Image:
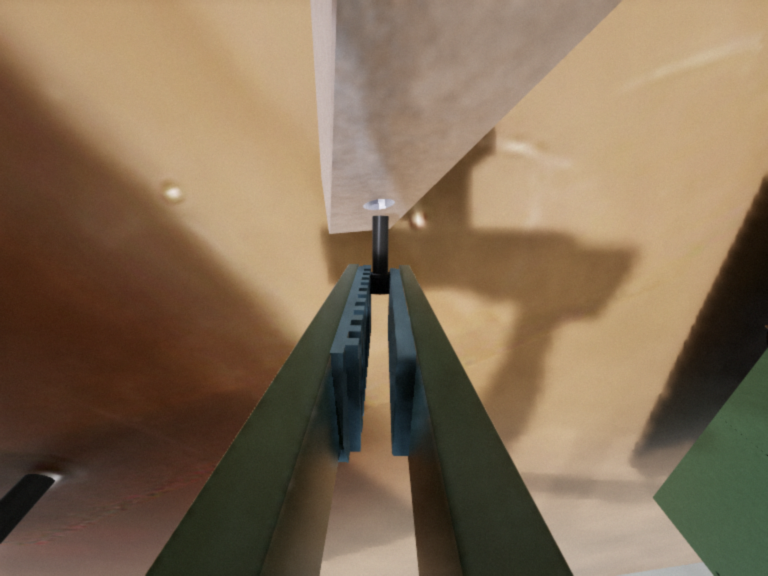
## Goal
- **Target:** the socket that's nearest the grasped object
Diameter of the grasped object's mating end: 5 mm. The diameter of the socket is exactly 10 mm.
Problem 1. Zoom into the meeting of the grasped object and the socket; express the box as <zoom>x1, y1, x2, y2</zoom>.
<zoom>310, 170, 480, 340</zoom>
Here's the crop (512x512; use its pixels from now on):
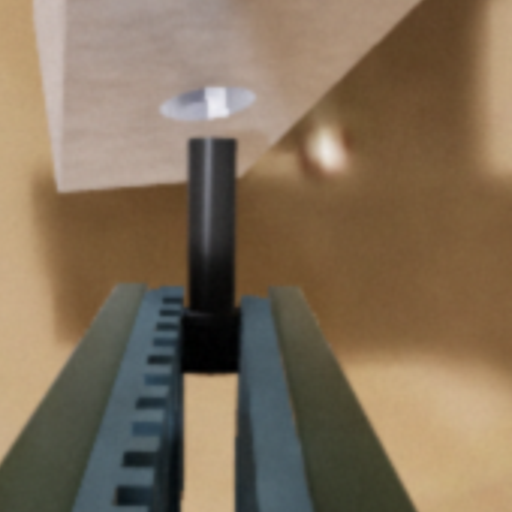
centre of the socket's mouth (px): (207, 104)
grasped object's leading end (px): (212, 140)
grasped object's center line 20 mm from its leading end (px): (211, 339)
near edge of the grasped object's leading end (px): (211, 137)
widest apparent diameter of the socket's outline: 95 px
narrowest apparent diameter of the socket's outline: 31 px
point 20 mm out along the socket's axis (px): (233, 297)
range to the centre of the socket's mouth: 8.0 cm
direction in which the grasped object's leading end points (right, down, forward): [0.00, -0.99, -0.16]
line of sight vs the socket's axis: 72.7 degrees
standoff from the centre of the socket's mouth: 4.4 mm
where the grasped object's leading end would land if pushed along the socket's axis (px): (206, 96)
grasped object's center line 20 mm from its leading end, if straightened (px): (238, 339)
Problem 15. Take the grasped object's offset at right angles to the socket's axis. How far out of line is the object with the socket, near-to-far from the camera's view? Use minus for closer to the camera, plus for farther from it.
-2.6 mm
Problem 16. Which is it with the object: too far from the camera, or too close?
Too close to the camera, 2.6 mm.
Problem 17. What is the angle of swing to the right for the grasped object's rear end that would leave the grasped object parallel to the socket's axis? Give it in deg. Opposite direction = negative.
8.0
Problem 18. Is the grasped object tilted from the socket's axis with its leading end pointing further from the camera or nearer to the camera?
nearer
